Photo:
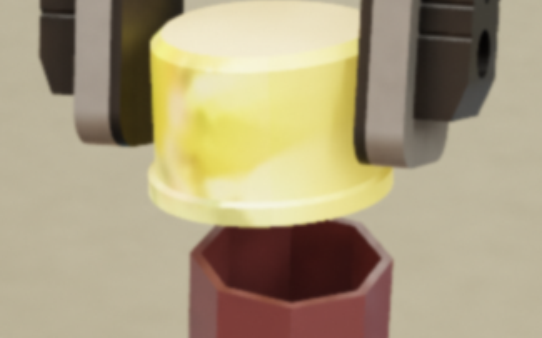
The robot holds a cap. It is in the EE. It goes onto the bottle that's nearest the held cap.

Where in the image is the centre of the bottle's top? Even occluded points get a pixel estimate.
[291, 254]
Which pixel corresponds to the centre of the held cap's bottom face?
[271, 187]
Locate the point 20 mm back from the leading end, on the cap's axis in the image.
[265, 46]
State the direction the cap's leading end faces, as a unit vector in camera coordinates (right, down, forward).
[0.03, 0.92, 0.38]
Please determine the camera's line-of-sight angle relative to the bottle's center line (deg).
59°
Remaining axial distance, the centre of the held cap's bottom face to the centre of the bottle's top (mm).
9.9 mm
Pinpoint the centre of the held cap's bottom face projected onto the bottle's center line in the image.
[294, 191]
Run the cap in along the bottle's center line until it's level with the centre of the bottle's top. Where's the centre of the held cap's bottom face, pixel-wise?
[269, 250]
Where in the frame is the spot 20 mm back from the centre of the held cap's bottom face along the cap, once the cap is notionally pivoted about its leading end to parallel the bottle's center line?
[276, 54]
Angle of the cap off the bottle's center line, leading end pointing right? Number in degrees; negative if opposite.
+4
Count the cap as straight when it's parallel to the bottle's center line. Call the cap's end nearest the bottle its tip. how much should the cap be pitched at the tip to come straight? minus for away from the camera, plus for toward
-9°
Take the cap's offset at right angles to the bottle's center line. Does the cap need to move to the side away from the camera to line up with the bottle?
No
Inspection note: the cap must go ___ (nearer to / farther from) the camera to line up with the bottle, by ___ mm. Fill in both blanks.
Nearer to, 0.9 mm
